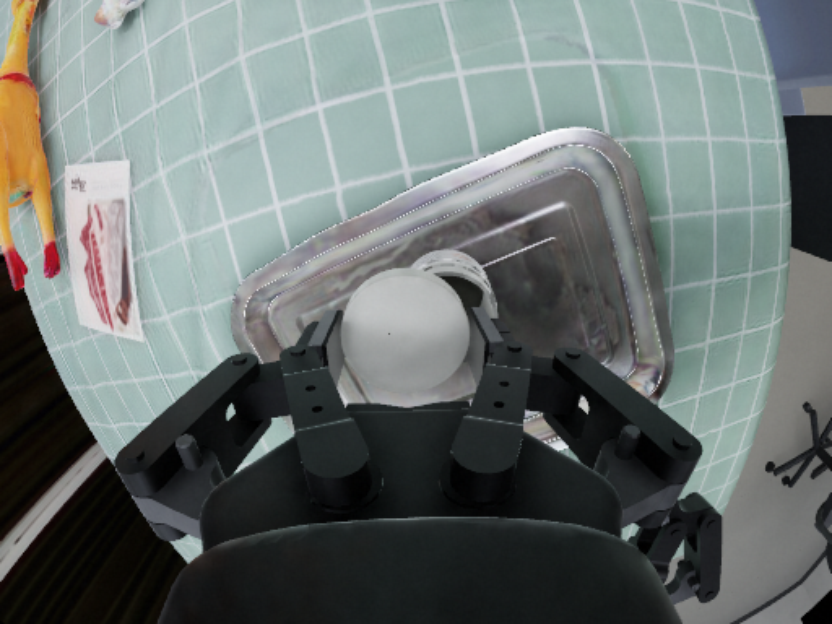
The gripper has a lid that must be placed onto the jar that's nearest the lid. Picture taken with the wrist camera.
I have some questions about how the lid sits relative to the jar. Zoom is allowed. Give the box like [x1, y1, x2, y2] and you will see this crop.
[270, 170, 550, 450]
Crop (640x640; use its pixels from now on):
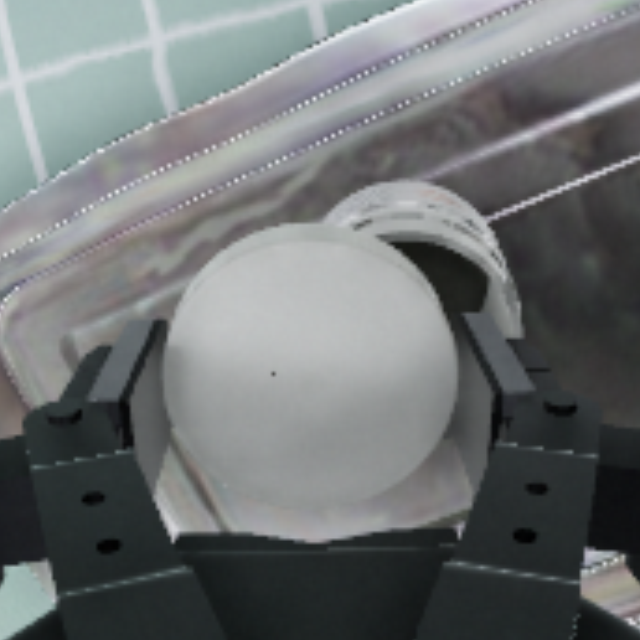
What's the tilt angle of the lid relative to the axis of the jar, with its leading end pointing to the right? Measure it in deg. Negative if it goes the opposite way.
-5.4
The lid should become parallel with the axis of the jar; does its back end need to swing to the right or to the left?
left
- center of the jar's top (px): [407, 344]
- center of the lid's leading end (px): [309, 359]
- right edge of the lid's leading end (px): [449, 366]
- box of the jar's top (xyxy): [292, 232, 521, 444]
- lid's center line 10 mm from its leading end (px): [310, 382]
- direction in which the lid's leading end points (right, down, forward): [-0.03, -0.36, 0.93]
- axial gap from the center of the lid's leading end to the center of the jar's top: 9 mm
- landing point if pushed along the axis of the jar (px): [313, 341]
